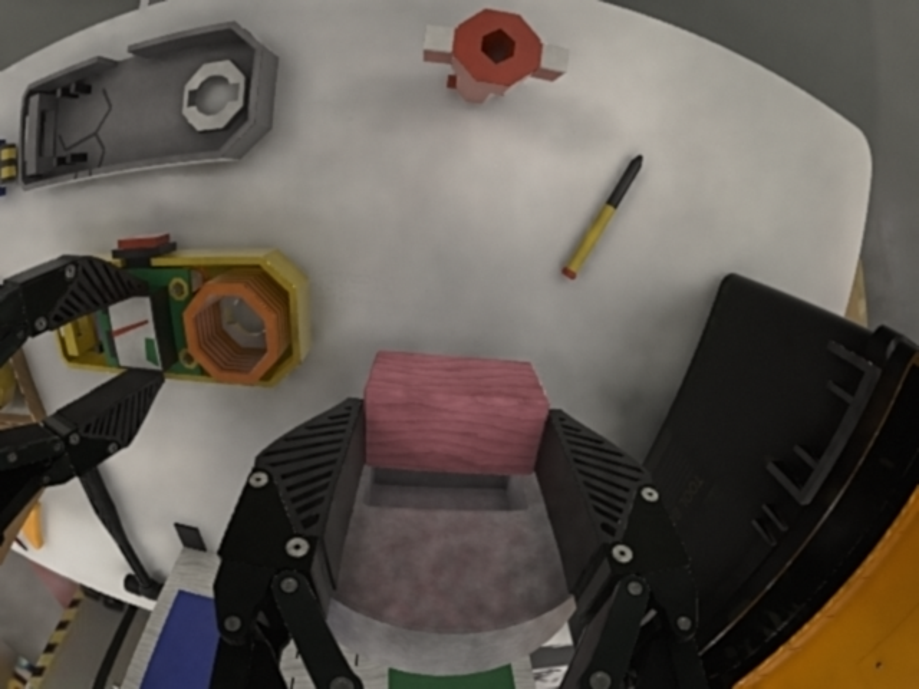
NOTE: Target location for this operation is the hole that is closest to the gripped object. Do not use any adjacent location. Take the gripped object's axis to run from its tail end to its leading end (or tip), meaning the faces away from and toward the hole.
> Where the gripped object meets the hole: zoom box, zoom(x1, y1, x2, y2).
zoom(260, 260, 530, 530)
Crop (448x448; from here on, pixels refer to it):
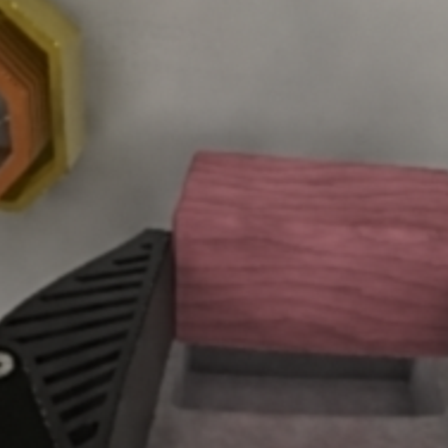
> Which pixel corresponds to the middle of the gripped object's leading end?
(313, 312)
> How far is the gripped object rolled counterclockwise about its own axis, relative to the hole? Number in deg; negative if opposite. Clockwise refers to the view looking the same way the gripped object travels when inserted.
-2
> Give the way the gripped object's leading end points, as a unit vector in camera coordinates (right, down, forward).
[-0.10, 0.92, 0.38]
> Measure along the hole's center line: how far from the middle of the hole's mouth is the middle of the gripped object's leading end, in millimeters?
14.4 mm
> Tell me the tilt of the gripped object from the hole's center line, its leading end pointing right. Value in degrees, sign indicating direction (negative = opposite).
0
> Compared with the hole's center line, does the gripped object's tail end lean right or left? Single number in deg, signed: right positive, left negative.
0
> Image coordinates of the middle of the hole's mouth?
(307, 366)
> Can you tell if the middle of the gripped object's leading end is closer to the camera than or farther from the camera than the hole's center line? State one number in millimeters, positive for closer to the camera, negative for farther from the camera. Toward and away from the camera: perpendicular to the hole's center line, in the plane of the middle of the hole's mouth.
-3.9
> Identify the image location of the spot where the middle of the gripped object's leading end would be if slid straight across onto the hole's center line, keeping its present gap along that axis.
(313, 321)
